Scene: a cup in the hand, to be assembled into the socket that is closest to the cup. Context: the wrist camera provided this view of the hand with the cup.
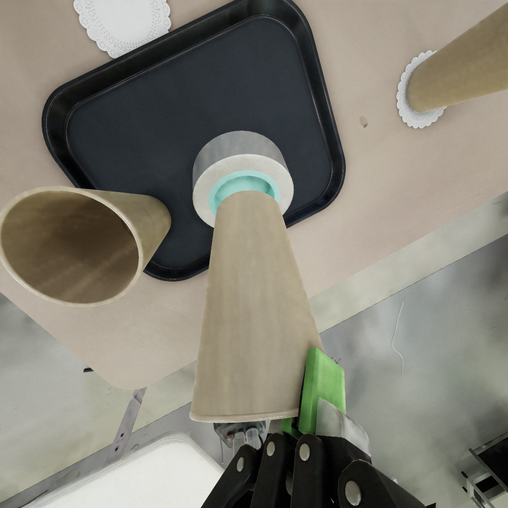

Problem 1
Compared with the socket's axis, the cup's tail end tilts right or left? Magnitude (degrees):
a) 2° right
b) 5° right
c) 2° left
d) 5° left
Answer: d
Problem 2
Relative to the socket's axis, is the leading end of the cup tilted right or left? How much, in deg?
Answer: Right, 5°
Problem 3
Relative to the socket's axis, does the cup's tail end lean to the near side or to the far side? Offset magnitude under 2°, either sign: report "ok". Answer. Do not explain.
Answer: ok
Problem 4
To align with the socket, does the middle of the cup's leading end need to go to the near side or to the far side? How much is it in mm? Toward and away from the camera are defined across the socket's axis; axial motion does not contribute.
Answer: Far side, 13.6 mm
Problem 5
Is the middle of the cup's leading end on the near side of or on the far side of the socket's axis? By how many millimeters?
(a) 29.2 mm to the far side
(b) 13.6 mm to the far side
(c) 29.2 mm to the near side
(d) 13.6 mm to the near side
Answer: d
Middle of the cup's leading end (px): (248, 214)
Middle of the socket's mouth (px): (244, 202)
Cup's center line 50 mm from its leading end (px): (251, 254)
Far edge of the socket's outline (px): (248, 221)
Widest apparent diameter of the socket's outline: 61 px
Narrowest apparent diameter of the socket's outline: 46 px
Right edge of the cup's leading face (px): (279, 210)
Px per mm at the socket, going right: 0.8
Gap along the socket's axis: 32.7 mm
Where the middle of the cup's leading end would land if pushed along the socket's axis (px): (244, 192)
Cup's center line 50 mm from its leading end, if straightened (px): (256, 254)
